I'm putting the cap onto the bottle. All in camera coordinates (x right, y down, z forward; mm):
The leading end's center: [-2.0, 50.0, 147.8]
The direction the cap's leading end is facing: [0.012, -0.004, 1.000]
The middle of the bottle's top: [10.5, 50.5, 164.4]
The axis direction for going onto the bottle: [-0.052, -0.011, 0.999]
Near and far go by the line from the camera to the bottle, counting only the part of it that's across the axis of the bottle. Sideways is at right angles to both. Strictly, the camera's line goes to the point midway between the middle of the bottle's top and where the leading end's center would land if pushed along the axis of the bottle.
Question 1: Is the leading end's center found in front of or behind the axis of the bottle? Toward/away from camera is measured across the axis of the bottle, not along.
in front
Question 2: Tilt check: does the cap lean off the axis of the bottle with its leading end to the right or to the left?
right
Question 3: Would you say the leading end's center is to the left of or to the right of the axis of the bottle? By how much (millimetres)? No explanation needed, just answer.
left, 12.8 mm
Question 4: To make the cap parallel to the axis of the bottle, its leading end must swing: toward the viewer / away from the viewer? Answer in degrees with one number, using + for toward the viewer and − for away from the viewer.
1
